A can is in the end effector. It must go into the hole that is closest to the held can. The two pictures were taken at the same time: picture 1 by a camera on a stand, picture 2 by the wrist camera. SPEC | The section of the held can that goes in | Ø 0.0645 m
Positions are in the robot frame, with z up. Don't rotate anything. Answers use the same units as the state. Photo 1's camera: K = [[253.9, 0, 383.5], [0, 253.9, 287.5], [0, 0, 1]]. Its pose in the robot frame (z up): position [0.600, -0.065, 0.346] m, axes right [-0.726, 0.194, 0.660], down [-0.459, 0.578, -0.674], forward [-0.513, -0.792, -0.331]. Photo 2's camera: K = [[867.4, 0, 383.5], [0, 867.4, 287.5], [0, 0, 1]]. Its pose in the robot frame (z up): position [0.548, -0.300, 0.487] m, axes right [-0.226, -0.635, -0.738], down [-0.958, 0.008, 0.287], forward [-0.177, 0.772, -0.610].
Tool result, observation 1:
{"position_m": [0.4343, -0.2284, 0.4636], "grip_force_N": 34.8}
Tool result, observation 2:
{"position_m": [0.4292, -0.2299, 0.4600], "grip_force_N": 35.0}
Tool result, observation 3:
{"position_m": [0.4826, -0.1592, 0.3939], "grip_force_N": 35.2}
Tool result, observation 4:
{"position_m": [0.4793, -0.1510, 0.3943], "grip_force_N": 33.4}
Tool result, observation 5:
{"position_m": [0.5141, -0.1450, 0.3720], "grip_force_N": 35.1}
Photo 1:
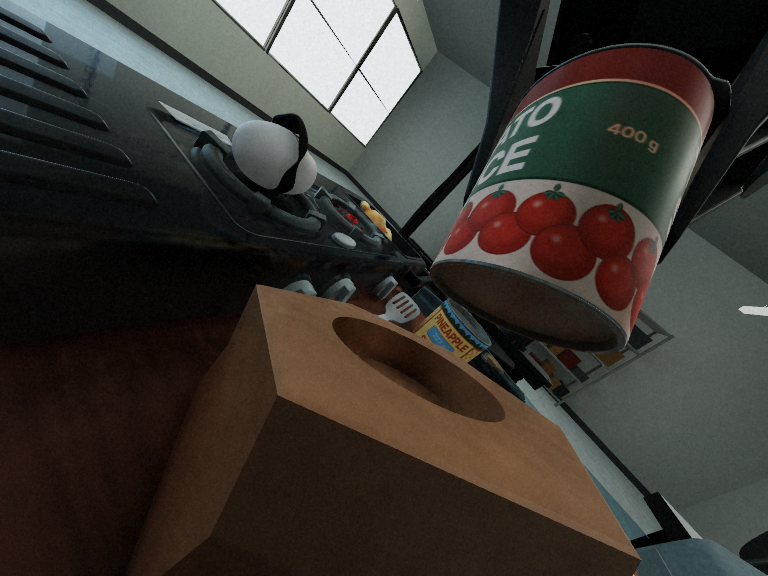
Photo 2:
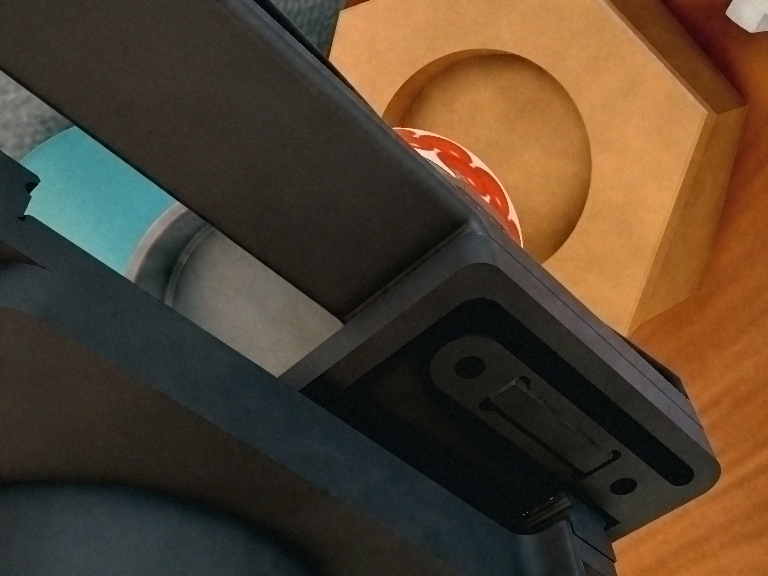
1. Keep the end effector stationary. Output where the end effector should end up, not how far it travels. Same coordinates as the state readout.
[0.5141, -0.1450, 0.3720]
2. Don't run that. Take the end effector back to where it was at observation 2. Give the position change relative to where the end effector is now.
[-0.0849, -0.0849, 0.0880]
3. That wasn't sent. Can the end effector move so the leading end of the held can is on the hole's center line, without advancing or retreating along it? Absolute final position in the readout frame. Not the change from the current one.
[0.5326, -0.1555, 0.3650]
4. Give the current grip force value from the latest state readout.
35.1 N
